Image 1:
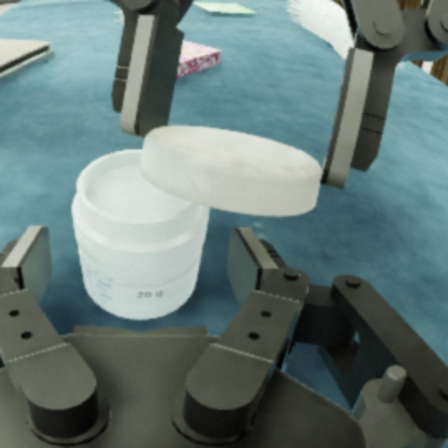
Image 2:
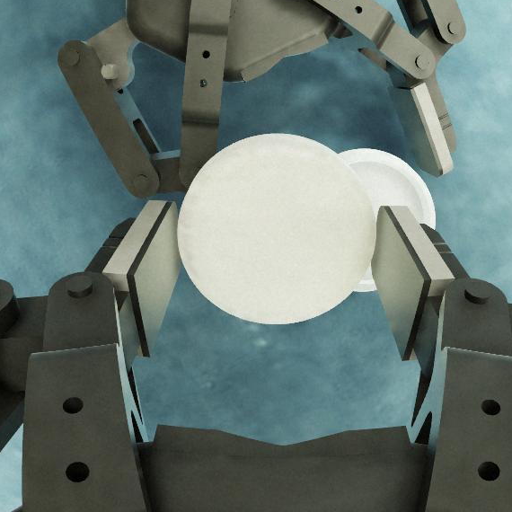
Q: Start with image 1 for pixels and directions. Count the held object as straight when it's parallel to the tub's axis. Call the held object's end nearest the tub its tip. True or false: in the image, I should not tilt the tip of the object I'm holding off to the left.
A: True
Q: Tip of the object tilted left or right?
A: Left
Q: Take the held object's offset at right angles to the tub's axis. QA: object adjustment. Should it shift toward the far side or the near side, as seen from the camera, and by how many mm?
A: Far side, 9 mm
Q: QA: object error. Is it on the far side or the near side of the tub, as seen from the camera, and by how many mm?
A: Near side, 9 mm
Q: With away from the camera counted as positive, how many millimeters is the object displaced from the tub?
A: -9 mm
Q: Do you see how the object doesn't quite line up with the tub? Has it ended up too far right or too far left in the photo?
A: It's ended up too far right.
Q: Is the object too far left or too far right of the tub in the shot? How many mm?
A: Right, 28 mm
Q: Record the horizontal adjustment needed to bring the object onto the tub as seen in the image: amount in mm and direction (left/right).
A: 28 mm left
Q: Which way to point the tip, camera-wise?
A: Away from the camera.
